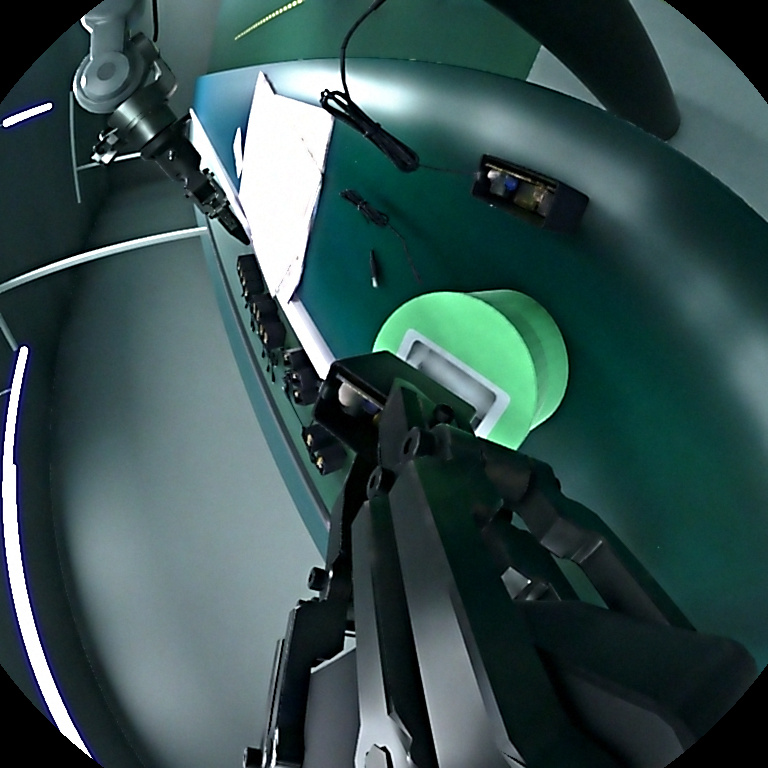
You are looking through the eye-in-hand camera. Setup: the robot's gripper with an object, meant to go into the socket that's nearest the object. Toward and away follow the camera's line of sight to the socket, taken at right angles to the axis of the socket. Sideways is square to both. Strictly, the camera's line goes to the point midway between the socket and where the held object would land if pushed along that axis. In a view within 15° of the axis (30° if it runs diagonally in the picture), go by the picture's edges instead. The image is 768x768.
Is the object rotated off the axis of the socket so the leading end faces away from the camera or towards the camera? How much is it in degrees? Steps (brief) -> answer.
If it were straight, the object would be seen about 36° from end-on
It's seen about 25° from end-on
Its rear end leans 36 - 25 = 11° towards the camera, so its leading end points away from the camera
Final answer: 11° away

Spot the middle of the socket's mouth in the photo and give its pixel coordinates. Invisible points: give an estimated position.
(443,388)

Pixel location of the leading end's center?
(417,401)

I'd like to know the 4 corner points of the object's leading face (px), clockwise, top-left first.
(385,347), (479,409), (448,455), (362,394)

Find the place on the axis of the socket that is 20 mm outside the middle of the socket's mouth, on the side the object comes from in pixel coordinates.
(423,398)

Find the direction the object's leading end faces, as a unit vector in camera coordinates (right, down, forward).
[0.45, -0.18, 0.87]

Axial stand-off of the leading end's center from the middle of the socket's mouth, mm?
25.5 mm

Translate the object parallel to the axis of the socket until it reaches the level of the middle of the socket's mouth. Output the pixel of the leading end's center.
(443,388)

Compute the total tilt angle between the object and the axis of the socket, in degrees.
11
